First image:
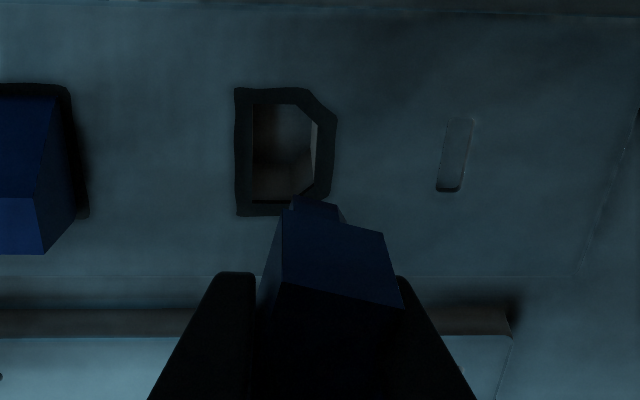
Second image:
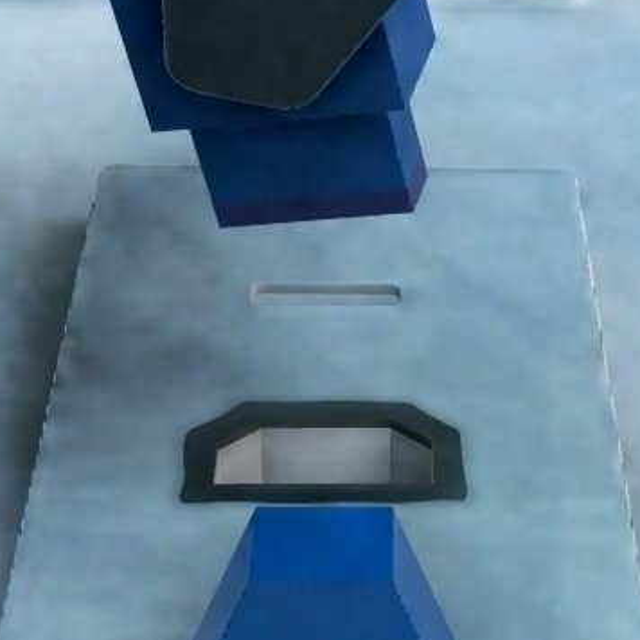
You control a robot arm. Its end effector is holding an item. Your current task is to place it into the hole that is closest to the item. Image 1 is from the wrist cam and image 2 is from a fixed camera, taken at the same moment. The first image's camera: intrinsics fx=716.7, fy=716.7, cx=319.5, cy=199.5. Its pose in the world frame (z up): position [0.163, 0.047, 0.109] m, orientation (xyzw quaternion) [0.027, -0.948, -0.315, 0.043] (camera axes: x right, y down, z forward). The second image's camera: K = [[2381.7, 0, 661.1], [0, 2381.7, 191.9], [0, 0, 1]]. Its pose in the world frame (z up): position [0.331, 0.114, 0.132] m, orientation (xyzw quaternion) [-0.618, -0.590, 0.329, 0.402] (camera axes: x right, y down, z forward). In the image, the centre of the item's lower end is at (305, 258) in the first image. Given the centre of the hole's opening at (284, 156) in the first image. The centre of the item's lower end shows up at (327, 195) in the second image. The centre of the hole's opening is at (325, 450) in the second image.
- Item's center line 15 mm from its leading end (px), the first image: (308, 321)
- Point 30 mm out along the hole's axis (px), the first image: (290, 291)
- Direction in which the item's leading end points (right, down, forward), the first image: [-0.05, -0.39, 0.92]
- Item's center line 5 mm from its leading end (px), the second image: (312, 143)
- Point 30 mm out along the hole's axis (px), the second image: (326, 138)
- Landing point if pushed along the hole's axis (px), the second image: (326, 437)
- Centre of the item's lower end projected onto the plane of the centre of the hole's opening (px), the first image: (297, 157)
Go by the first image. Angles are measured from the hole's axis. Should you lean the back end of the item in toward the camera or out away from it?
away
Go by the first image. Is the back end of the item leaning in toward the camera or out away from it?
toward
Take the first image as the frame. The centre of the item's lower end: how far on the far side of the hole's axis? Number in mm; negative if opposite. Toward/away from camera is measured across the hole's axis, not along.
0
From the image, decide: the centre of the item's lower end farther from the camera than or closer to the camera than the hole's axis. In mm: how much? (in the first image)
0 mm
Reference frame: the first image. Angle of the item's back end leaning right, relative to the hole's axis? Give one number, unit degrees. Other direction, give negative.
-0.6
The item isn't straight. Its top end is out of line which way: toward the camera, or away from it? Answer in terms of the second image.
toward
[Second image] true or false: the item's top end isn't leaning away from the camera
true
